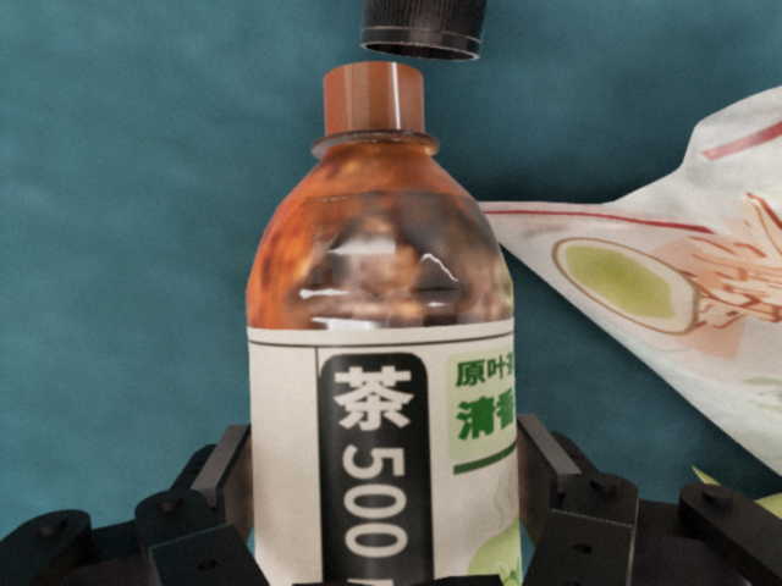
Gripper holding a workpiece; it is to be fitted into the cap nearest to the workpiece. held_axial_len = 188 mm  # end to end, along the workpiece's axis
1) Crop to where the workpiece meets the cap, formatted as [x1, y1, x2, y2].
[160, 0, 620, 460]
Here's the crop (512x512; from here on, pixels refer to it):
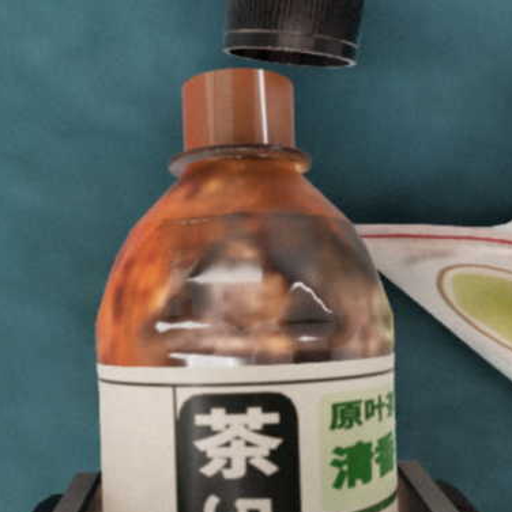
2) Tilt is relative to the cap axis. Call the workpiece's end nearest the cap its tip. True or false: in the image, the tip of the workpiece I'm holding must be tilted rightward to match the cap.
True
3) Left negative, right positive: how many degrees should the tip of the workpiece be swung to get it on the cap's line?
7.2°
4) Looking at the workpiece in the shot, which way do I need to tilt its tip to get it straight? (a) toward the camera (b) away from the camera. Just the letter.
a
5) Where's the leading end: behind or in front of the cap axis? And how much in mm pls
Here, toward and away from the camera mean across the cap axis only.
Can't tell exactly from this view: somewhere between 9 mm in front and 3 mm behind. A closer look or another angle would help.
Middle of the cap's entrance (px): (289, 58)
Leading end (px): (237, 90)
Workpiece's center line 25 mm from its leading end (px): (241, 200)
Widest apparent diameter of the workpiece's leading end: 110 px
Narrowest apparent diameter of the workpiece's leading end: 40 px
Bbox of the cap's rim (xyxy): [229, 48, 350, 66]
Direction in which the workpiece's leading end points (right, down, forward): [-0.03, -1.00, -0.01]
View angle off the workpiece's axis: 70.1 degrees
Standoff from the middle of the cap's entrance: 8 mm
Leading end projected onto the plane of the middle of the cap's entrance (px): (240, 52)
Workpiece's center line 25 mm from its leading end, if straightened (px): (228, 201)
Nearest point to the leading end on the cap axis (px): (285, 95)
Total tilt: 18.5 degrees
